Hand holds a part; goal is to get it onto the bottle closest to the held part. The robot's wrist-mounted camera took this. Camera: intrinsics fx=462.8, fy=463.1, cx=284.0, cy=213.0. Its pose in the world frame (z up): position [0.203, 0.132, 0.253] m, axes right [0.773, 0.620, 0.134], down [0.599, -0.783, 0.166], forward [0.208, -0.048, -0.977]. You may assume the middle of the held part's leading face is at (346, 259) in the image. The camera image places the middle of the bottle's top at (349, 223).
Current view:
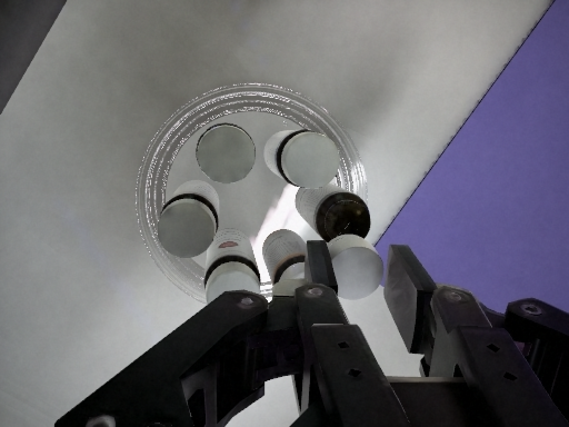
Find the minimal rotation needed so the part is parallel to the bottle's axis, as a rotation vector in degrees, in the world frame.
[-7, -4, 0]
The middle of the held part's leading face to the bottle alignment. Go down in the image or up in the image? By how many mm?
11.3 mm up
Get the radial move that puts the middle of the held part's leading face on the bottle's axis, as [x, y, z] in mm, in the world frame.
[-3.7, 11.4, 0.0]
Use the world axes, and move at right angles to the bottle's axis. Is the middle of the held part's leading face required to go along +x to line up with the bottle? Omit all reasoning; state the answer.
no
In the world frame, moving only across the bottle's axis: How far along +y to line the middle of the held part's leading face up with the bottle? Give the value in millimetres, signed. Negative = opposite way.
11.4
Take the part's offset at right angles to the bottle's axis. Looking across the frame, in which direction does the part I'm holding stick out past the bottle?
To the left.
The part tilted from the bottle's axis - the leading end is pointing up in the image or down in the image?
up
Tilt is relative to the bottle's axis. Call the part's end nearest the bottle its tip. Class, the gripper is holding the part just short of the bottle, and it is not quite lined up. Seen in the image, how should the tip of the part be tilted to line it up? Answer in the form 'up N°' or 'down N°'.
down 7.7°
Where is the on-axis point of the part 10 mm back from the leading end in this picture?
(353, 269)
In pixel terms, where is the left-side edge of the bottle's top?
(327, 224)
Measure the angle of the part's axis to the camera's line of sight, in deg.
26.9
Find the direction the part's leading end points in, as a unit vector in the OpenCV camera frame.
[-0.11, -0.30, 0.95]
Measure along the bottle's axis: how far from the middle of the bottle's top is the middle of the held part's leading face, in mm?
12.5 mm
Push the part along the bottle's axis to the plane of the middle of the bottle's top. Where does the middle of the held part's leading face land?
(338, 251)
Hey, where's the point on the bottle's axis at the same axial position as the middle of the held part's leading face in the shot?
(358, 230)
